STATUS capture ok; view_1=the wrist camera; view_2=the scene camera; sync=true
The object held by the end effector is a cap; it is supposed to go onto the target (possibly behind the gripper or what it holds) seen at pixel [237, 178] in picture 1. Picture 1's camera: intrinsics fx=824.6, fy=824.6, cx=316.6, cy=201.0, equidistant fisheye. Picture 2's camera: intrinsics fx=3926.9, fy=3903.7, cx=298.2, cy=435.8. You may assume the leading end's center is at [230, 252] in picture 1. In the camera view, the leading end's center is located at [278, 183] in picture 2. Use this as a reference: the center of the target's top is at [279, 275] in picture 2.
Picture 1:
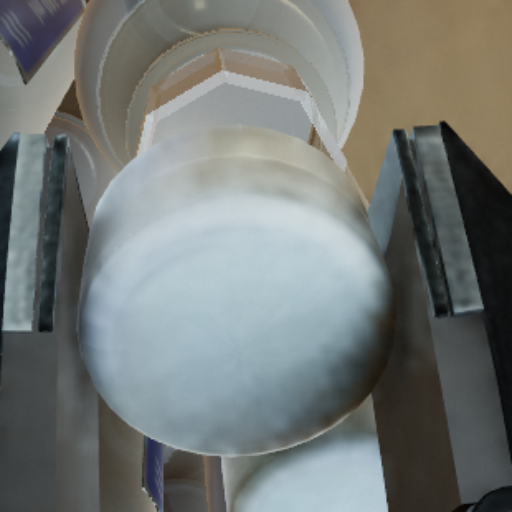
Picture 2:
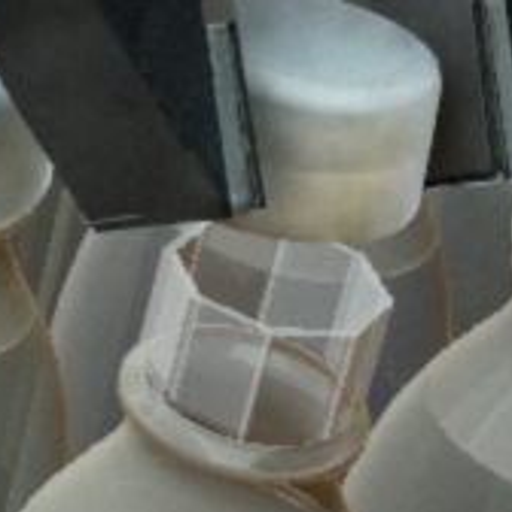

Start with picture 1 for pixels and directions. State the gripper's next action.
Tilt the cap's tail end 6 degrees towards the camera, pivoting on its leading end. Shift the cap 2.2 mm right and 5.6 mm towards the camera. Then guide it straight on.
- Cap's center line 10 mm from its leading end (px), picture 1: [235, 302]
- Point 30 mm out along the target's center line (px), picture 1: [259, 294]
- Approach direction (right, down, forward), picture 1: [-0.15, -0.36, 0.92]
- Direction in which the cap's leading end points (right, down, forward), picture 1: [-0.14, -0.47, 0.87]
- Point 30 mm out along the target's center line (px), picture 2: [341, 47]
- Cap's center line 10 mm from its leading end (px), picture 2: [294, 104]
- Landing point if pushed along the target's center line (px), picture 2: [261, 247]
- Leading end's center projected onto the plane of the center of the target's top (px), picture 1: [226, 223]
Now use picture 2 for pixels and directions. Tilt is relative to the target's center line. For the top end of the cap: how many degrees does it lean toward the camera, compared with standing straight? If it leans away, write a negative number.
-5°
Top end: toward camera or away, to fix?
toward
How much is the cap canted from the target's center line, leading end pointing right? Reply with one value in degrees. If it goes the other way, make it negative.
+4
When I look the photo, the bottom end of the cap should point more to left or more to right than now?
left
